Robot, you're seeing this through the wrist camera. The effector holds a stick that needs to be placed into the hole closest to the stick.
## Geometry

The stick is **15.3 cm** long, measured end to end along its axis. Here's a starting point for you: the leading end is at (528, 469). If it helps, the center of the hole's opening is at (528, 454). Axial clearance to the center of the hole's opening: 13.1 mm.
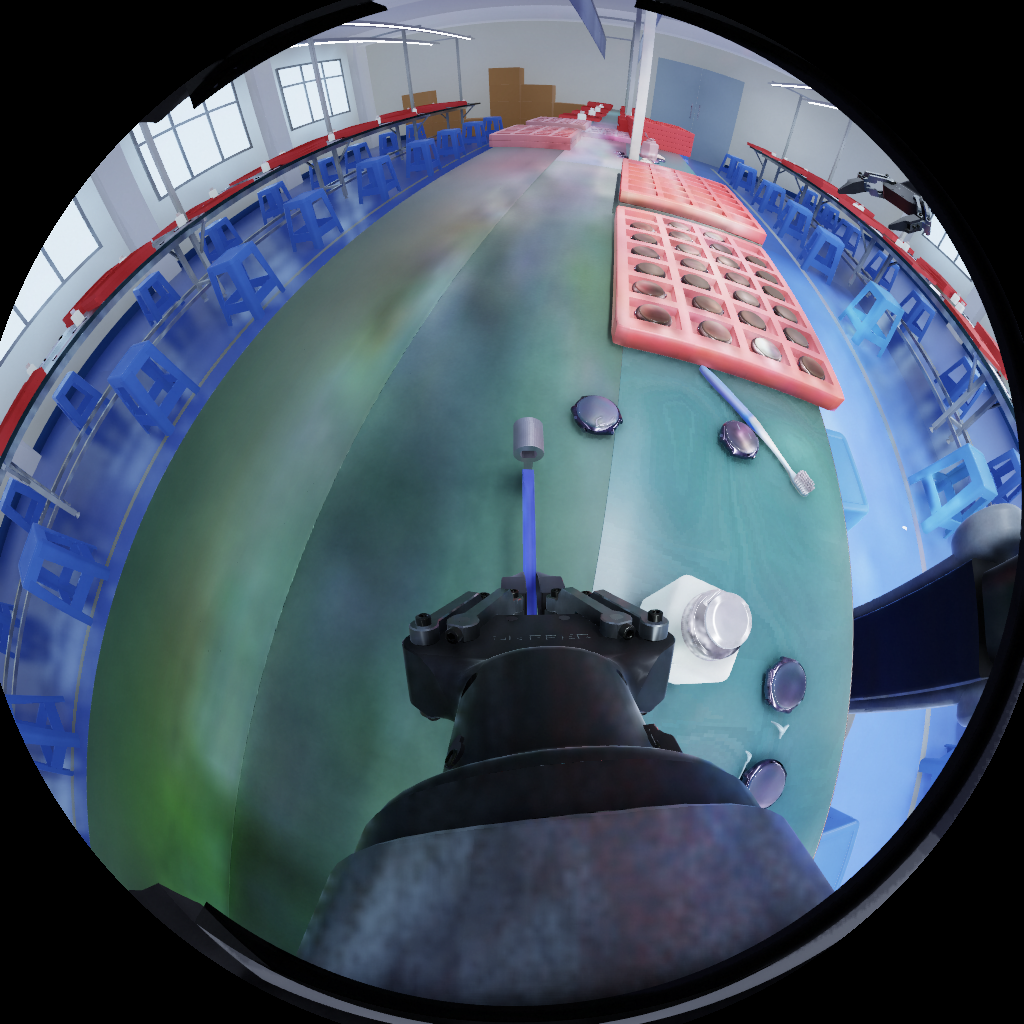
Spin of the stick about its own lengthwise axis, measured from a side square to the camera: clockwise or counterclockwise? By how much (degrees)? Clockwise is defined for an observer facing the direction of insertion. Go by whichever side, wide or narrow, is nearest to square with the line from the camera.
Hard to tell from this view: somewhere between 28 deg clockwise and 9 deg counterclockwise. A closer look or another angle would help.
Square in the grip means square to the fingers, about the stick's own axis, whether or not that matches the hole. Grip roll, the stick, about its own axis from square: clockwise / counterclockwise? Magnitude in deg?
Hard to tell from this view: somewhere between 18 deg clockwise and 18 deg counterclockwise. I'd look again from closer, or from another side.
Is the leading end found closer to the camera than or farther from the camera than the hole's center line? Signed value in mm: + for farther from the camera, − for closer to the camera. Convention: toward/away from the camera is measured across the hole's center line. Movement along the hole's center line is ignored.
-0.4
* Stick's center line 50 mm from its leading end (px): (529, 536)
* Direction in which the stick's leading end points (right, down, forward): [0.00, -0.91, 0.42]
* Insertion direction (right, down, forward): [0.01, -0.91, 0.42]
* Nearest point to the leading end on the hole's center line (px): (529, 469)
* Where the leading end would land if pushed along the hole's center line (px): (527, 454)
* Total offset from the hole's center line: 0.8 mm
